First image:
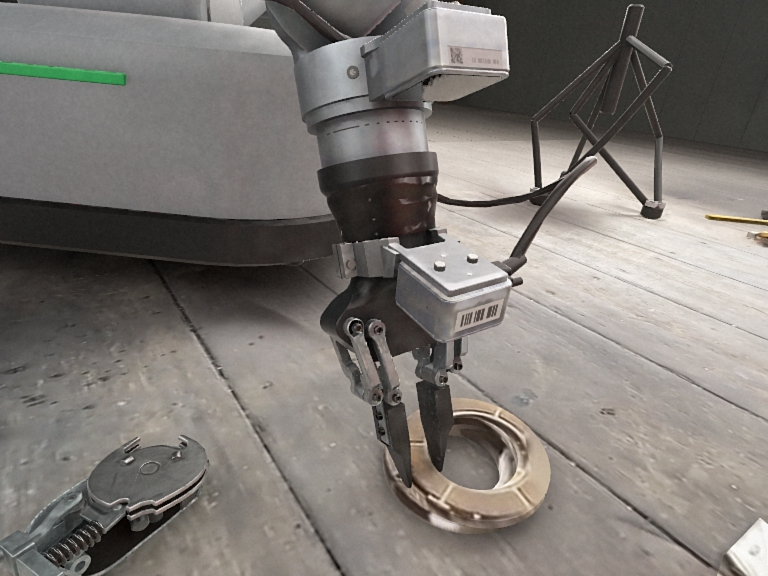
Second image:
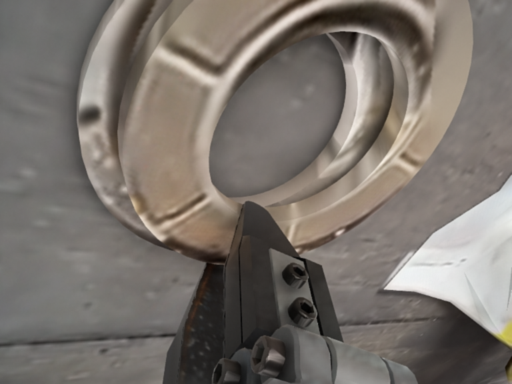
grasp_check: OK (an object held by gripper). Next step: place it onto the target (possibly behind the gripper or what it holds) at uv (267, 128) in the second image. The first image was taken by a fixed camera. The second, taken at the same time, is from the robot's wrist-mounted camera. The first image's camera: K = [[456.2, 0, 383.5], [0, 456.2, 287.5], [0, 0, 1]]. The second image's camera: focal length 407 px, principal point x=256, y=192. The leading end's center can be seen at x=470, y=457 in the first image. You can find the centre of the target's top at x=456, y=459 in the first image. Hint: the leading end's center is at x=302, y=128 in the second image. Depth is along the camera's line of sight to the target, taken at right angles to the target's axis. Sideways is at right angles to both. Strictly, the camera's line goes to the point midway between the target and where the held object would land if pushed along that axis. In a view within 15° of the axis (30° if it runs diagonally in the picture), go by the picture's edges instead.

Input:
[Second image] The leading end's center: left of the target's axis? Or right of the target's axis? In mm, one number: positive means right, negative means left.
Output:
8
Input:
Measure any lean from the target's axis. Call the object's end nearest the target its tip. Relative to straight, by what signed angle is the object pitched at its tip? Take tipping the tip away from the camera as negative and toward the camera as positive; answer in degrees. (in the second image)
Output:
+3°
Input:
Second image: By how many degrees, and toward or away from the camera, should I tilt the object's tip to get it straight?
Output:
3 degrees, away from the camera.
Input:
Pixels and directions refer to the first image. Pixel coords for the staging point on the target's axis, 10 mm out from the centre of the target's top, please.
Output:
x=459, y=448
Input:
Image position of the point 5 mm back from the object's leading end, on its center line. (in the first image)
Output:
x=471, y=452
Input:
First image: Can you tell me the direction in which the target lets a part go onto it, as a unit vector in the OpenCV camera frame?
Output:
[-0.08, 0.90, 0.43]
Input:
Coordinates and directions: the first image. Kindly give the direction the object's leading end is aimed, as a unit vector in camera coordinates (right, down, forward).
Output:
[-0.05, 0.87, 0.49]
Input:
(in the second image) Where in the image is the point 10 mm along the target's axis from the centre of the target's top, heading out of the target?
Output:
x=282, y=146
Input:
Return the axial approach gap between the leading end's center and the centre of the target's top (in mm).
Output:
5 mm
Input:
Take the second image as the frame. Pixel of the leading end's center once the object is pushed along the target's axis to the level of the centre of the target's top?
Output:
x=294, y=119
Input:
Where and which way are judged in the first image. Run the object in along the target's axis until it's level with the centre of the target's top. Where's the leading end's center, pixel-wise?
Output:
x=469, y=463
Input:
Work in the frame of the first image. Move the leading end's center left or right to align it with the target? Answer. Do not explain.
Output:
left
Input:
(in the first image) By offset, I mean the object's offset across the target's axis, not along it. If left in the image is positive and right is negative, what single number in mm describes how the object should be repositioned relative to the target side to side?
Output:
+9 mm
